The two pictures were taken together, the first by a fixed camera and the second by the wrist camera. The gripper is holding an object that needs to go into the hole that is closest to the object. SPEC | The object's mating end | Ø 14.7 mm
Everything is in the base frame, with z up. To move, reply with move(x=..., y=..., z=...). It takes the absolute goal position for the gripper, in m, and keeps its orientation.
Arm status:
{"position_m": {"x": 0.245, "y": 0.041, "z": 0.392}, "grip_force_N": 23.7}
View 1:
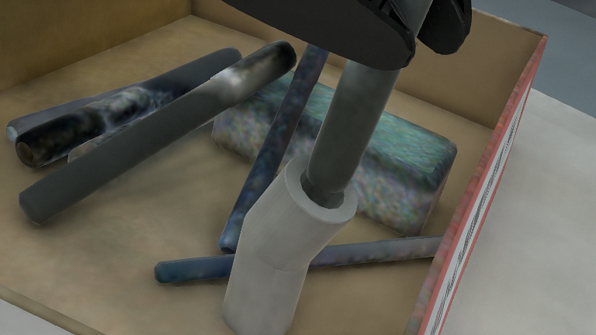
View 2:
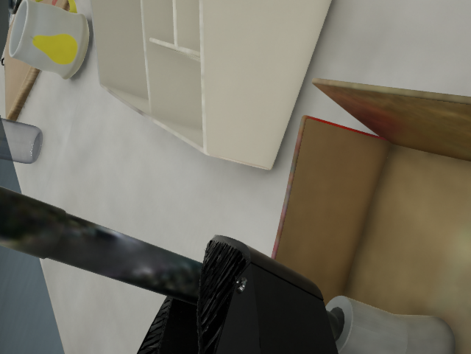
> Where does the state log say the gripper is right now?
{"x": 0.245, "y": 0.041, "z": 0.392}
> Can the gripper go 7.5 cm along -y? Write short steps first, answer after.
Now at {"x": 0.245, "y": 0.041, "z": 0.392}
Move by {"x": 0.000, "y": -0.075, "z": 0.000}
x: 0.245 + 0.000 = 0.245
y: 0.041 - 0.075 = -0.034
z: 0.392 + 0.000 = 0.392
Answer: move(x=0.245, y=-0.034, z=0.392)
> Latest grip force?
23.7 N
